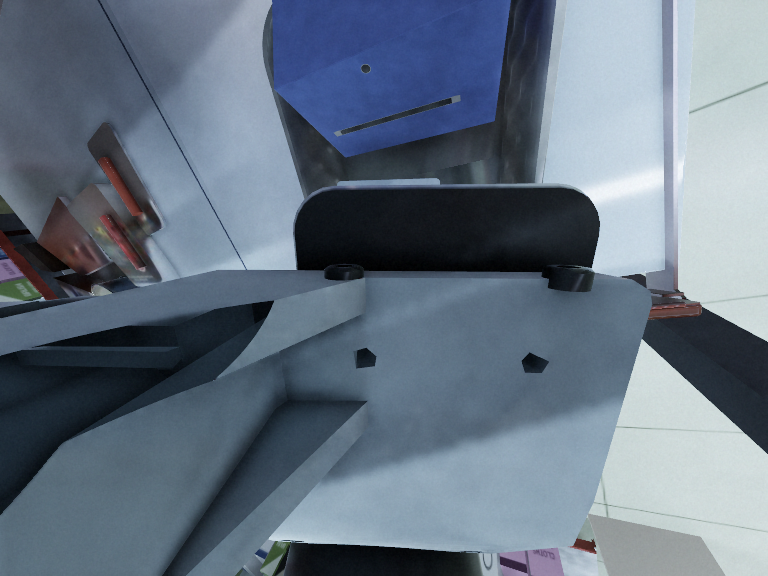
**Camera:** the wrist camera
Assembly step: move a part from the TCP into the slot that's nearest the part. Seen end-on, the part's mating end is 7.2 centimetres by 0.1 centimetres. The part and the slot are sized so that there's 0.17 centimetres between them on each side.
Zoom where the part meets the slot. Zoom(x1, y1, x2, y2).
zoom(270, 70, 460, 260)
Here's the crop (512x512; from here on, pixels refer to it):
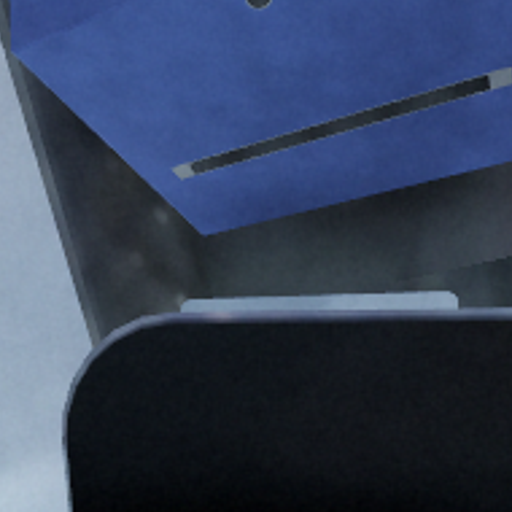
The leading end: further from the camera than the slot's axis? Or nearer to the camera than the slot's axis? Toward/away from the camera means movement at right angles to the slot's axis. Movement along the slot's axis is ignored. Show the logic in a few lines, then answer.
Leading end at (317, 296), slot at (325, 129)
Gap along the axis ≈ 34.5 mm
Pushed straight in, it lands at (317, 160)
Its miss has a component of 30.1 px further from the camera
Scale that way ≈ 2.82 px/mm
Offset = 30.1 / 2.82 = 10.7 mm
Answer: Further
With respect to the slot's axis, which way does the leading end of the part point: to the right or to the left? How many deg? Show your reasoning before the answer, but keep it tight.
Leading end at (317, 296)
10 mm back along its center line: (318, 335)
If it were straight, that would be at (318, 335)
The difference has a component of 0.2 px to the right
At about 3.85 px/mm, that's 0.2 / 3.85 = 0.1 mm
Its back end leans asin(0.1 / 10) = 1° that way, so its leading end points to the left
Answer: 1° left
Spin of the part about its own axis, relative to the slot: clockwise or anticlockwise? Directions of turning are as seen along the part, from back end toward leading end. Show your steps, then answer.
Across its leading end, its midline runs from (182, 300) to (456, 291)
Matched to the slot, that would run from (199, 318) to (457, 269)
So it's rolled about 19° clockwise
Answer: Clockwise
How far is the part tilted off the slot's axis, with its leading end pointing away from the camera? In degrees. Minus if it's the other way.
0
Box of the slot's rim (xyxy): [186, 73, 490, 174]
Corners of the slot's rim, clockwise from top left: (186, 164), (488, 73), (490, 89), (195, 174)
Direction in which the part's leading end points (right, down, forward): [-0.01, -1.00, -0.04]
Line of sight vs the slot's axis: 55°
